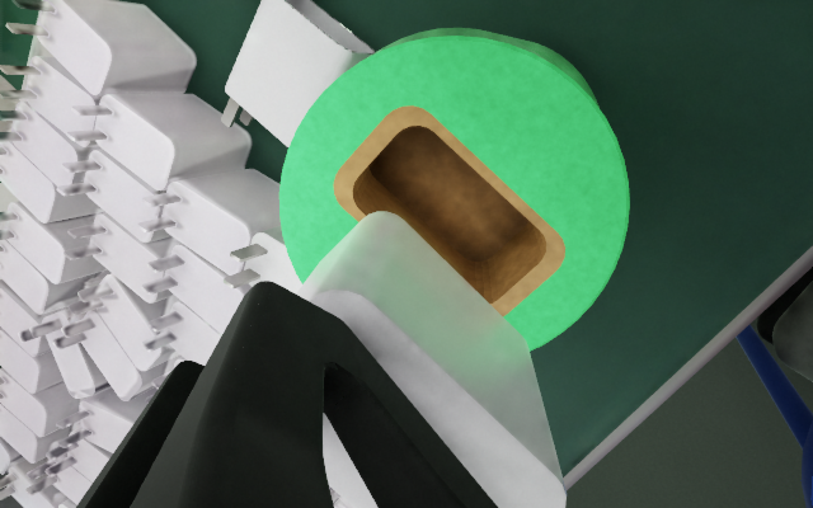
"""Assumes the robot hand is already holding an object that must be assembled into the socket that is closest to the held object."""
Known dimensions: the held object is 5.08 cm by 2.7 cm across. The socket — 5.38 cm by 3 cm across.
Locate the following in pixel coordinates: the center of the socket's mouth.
x=450, y=220
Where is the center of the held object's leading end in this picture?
x=421, y=316
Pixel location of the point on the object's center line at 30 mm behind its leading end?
x=412, y=379
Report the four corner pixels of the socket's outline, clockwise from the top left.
x=414, y=114, x=557, y=246, x=481, y=314, x=342, y=194
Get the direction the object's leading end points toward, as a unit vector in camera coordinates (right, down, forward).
[0.08, -0.28, 0.96]
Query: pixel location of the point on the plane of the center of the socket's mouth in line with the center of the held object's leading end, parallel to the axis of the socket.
x=429, y=254
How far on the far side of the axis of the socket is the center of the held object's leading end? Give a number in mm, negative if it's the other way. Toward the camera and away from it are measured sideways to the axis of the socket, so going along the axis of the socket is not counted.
10.8
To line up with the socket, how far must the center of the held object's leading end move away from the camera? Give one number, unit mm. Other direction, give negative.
-10.8
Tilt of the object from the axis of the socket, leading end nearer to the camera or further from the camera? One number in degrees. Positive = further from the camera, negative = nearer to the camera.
6
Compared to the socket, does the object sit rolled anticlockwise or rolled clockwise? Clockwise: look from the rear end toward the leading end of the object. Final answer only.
Clockwise
